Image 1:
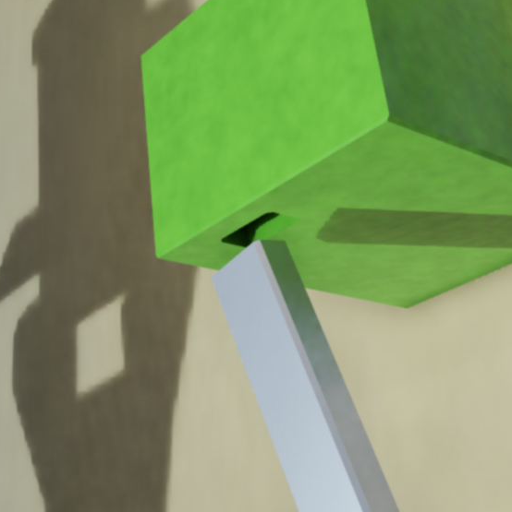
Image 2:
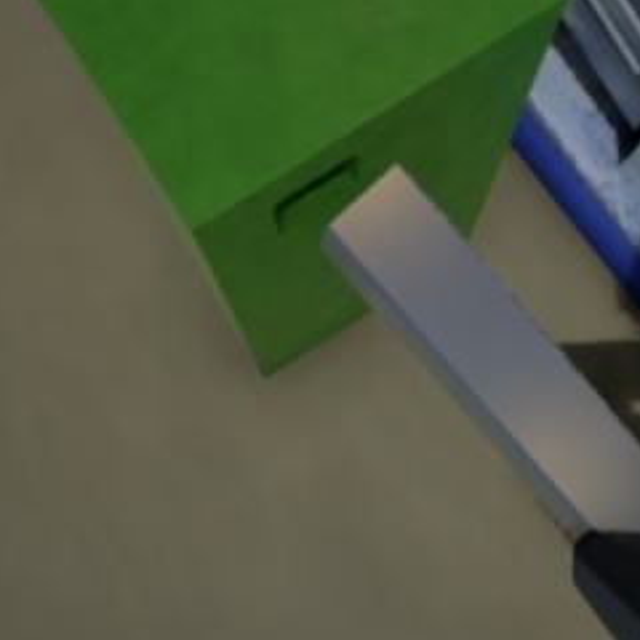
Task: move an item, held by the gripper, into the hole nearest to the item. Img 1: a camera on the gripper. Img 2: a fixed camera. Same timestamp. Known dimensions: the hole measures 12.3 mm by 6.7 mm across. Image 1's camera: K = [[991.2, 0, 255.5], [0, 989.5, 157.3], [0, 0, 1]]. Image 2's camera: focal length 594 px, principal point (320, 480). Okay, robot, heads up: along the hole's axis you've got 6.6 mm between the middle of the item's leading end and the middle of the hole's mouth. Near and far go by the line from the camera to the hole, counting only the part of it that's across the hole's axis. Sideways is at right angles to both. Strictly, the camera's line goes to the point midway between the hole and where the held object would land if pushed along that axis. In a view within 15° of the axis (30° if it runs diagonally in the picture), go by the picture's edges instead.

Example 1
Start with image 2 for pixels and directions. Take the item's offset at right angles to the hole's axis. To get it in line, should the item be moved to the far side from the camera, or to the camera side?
To the far side from the camera, 4.4 mm.
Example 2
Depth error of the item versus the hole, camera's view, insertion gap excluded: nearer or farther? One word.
nearer
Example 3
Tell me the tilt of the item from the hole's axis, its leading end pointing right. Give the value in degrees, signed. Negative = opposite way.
-6
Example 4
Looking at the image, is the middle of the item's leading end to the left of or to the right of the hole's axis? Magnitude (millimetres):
Right, 3.2 mm
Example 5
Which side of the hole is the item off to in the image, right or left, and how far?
Right, 3.2 mm
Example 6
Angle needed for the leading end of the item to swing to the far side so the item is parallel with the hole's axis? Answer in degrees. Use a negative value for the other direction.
12
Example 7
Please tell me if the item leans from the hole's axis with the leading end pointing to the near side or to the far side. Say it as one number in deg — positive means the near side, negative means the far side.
12
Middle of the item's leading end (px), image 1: (246, 260)
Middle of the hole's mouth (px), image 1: (259, 230)
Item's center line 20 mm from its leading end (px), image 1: (295, 385)
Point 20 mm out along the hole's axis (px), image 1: (275, 355)
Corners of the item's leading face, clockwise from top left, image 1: (208, 279), (256, 239), (284, 240), (237, 279)
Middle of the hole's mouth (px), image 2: (317, 195)
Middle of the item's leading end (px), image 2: (359, 205)
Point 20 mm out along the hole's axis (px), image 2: (405, 324)
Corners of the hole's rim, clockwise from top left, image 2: (272, 206), (359, 151), (358, 184), (278, 235)
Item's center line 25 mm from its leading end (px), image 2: (500, 369)
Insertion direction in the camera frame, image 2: [-0.54, -0.84, 0.11]
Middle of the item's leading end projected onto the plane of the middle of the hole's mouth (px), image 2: (328, 161)
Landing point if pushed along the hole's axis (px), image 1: (241, 219)
